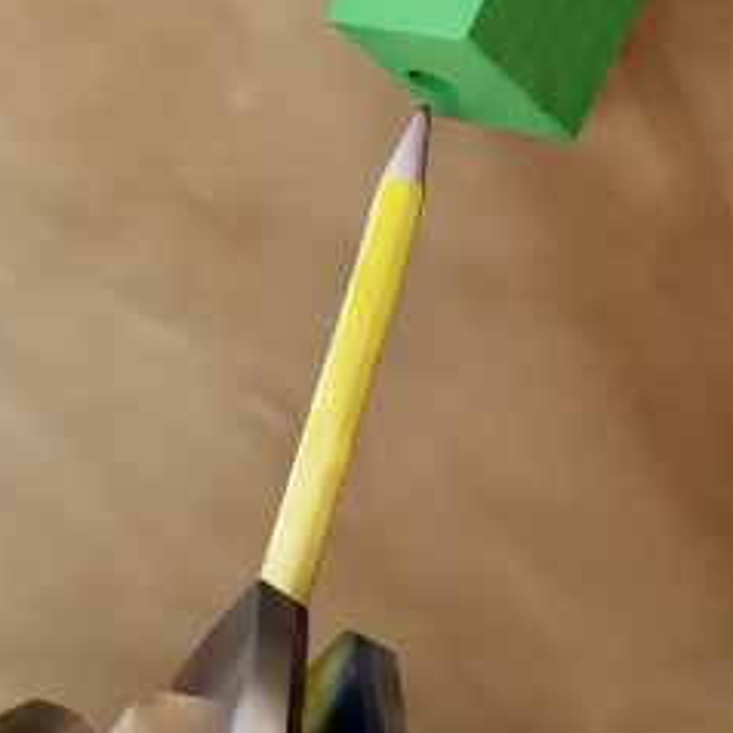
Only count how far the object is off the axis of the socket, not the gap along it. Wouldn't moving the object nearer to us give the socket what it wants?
Yes
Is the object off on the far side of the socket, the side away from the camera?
Yes
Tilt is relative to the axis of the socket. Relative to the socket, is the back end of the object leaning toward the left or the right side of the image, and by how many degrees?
Toward the right side, 7 degrees
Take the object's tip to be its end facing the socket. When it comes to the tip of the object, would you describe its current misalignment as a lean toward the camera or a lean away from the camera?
Away
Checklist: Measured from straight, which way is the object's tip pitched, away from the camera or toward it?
The tip is pitched 25° away from the camera.
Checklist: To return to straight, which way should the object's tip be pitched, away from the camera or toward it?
The tip should be pitched 25° toward the camera.
